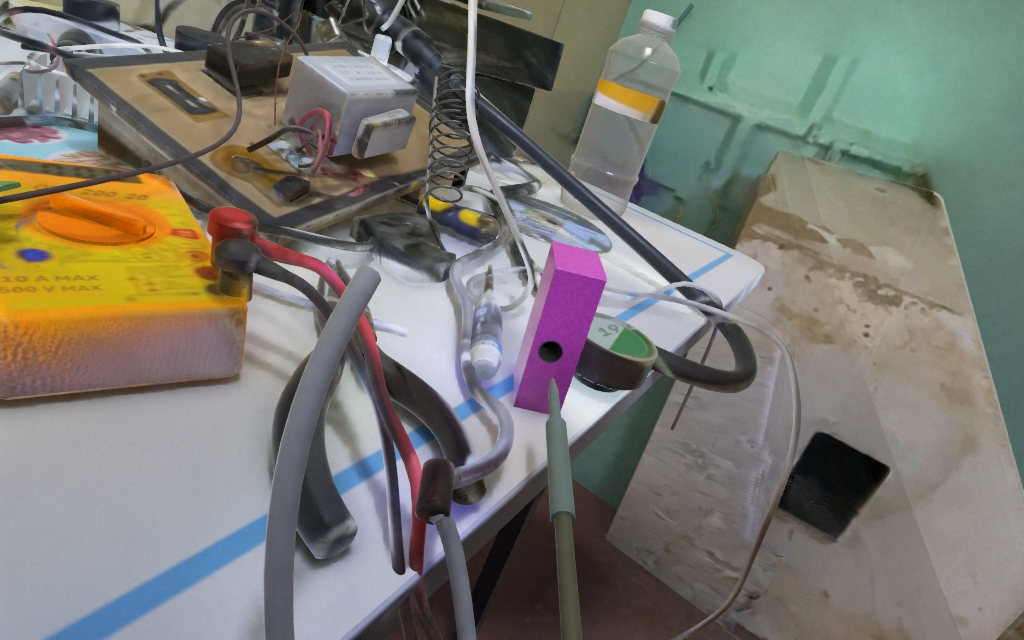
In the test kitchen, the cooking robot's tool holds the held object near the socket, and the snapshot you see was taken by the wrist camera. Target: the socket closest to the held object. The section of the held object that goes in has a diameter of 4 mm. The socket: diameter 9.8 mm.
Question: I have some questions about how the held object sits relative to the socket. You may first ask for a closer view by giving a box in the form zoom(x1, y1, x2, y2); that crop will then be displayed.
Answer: zoom(490, 330, 610, 450)
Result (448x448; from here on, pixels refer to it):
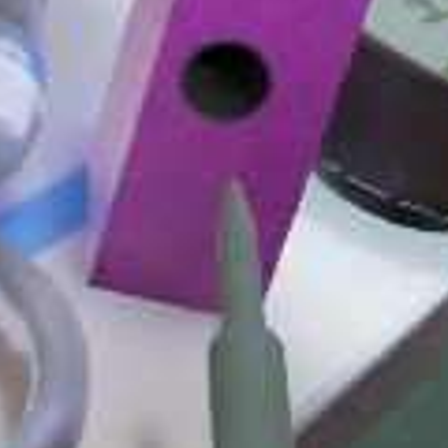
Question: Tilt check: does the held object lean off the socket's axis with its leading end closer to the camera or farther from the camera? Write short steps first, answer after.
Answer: Leading end at [233, 184]
30 mm back along its center line: [247, 373]
If it were straight, that would be at [248, 355]
The difference has a component of 18.4 px farther from the camera
At about 8.76 px/mm, that's 18.4 / 8.76 = 2.1 mm
Its rear end leans asin(2.1 / 30) = 4° that way, so its leading end points closer to the camera
=> Closer
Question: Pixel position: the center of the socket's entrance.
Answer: [226, 81]
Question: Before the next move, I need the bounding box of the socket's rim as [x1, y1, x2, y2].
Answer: [183, 44, 268, 118]
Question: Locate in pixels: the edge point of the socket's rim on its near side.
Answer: [222, 44]
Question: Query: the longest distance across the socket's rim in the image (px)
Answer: 85
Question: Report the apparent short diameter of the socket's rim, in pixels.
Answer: 74
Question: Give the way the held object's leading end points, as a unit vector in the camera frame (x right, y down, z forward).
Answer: [0.02, -0.50, 0.87]
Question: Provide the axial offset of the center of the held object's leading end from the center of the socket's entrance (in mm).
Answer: 22.2
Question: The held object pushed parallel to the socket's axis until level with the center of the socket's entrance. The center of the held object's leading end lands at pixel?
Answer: [223, 81]
